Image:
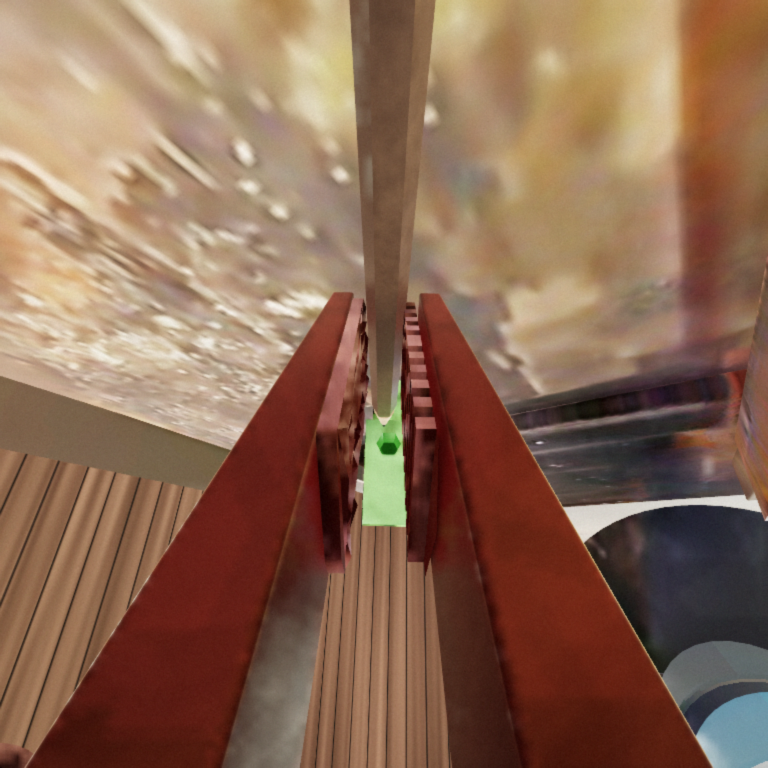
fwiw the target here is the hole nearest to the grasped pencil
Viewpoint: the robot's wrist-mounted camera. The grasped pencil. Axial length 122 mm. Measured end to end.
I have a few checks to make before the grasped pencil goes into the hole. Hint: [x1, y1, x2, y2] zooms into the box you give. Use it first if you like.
[350, 380, 450, 480]
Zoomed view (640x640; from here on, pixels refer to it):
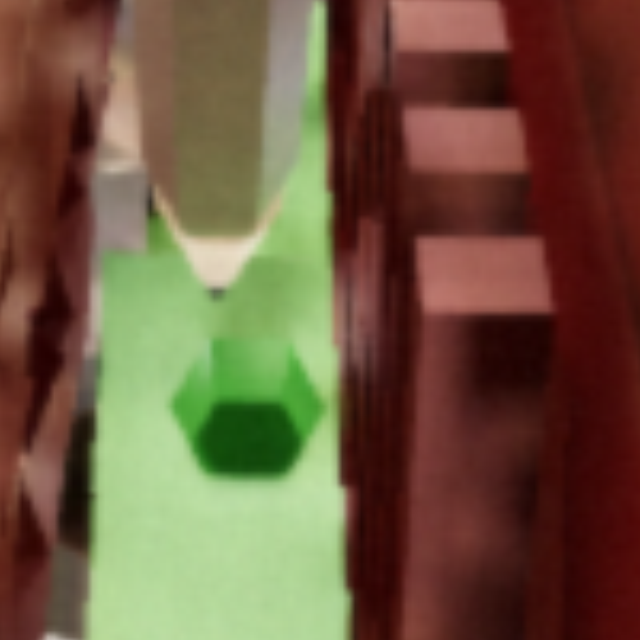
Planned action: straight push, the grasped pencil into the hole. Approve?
Not yet. Tilt the grasped pencil's tail end 9° down in the image, pivoting on its leading end. Move the grasped pencil 2 mm right and 6 mm down in the image. Then push it straight in.
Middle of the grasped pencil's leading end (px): (216, 294)
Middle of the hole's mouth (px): (247, 407)
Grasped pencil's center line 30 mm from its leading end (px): (221, 61)
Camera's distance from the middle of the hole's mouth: 13.3 cm
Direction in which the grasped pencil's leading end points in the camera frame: [-0.01, 0.42, 0.91]
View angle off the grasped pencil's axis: 19°
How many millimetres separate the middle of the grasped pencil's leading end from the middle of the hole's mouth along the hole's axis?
Hard to tell when looking along the axis: probably 0 to 5 mm. A look from the side would settle it.
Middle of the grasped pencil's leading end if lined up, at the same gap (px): (247, 405)
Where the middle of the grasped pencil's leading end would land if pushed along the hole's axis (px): (216, 296)
